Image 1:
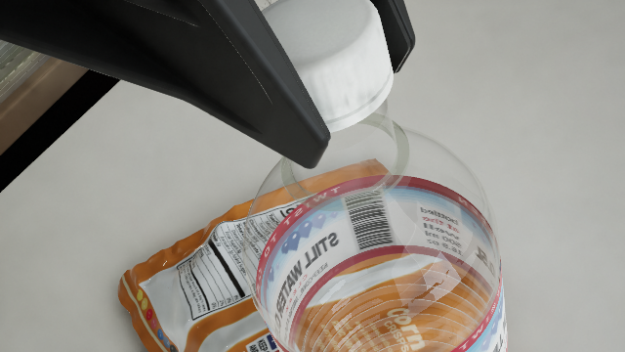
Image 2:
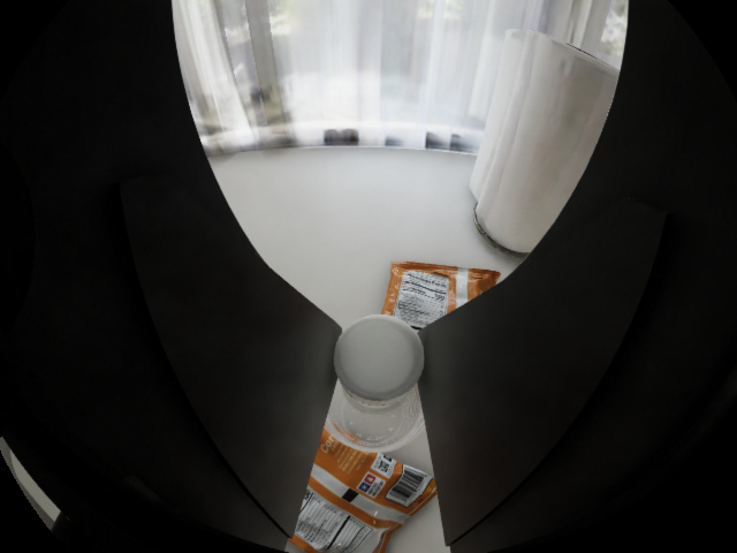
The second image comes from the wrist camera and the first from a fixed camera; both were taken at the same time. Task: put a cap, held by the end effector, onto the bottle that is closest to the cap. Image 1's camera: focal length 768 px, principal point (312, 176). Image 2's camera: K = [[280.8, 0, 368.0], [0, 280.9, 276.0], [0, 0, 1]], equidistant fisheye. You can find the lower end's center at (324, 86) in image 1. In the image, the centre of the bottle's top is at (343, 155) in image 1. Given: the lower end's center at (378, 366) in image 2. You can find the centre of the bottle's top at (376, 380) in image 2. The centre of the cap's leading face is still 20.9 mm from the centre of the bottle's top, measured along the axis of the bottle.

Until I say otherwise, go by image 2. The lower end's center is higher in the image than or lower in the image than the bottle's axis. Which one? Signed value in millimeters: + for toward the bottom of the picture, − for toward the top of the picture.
-1
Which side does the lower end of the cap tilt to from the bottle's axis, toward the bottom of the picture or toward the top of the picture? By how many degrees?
up, 2 deg
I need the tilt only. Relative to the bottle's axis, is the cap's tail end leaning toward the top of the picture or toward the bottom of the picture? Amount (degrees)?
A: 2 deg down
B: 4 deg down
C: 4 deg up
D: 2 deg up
A
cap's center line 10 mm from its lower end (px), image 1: (312, 47)
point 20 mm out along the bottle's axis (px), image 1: (323, 88)
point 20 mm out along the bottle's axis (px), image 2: (377, 368)
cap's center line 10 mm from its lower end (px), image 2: (379, 359)
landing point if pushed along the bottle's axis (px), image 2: (376, 378)
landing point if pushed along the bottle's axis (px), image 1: (345, 156)
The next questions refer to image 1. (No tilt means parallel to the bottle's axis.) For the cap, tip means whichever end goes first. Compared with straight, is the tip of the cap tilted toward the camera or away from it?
The tip is tilted 2° toward the camera.
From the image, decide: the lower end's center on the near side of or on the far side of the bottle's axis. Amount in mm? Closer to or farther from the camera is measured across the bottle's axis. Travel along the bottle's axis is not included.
0 mm
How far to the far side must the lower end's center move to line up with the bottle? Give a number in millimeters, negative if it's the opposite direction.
0
